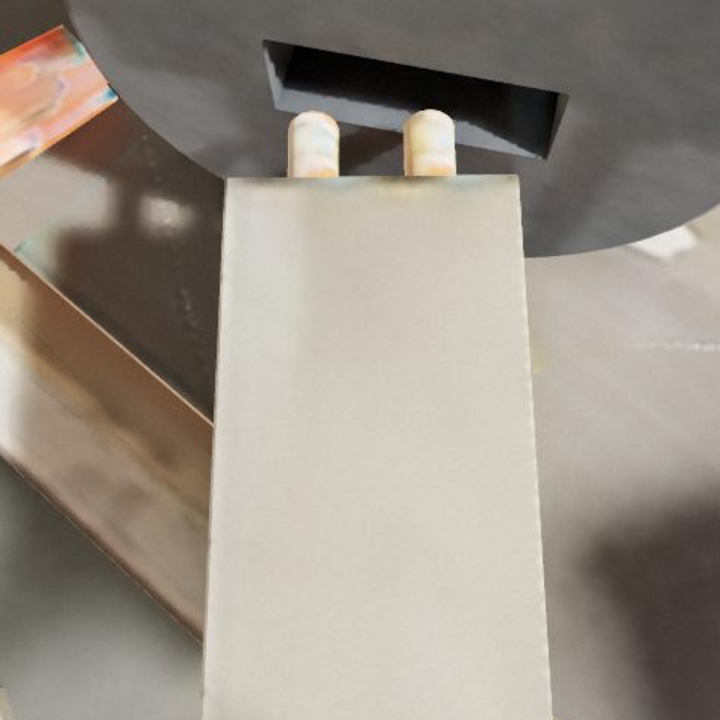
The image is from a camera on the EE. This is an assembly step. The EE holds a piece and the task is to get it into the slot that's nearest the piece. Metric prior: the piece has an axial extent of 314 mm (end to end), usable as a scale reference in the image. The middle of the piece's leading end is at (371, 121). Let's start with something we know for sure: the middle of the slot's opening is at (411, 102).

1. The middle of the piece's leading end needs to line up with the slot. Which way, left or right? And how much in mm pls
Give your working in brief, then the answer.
Leading end at (371, 121), slot at (411, 102)
Gap along the axis ≈ 4.9 mm
Pushed straight in, it lands at (377, 97)
Its miss has a component of 34.3 px left
Scale that way ≈ 5.85 px/mm
Offset = 34.3 / 5.85 = 5.9 mm
Answer: Right, 5.9 mm
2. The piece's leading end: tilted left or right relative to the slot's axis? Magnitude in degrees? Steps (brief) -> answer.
Leading end at (371, 121)
50 mm back along its center line: (373, 409)
If it were straight, that would be at (300, 401)
The difference has a component of 72.8 px right
At about 6.53 px/mm, that's 72.8 / 6.53 = 11.1 mm
Its back end leans asin(11.1 / 50) = 13° that way, so its leading end points left
Answer: Left, 13°
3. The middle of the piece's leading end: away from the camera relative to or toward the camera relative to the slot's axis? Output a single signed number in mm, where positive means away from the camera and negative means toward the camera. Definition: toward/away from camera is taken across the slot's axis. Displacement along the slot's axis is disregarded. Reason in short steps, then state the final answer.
Leading end at (371, 121), slot at (411, 102)
Gap along the axis ≈ 4.9 mm
Pushed straight in, it lands at (377, 97)
Its miss has a component of 3.3 px away from the camera
Scale that way ≈ 3.38 px/mm
Offset = 3.3 / 3.38 = 1.0 mm
Answer: 1.0
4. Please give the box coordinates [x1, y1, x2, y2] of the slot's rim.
[261, 38, 570, 160]
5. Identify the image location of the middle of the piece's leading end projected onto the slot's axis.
(405, 127)
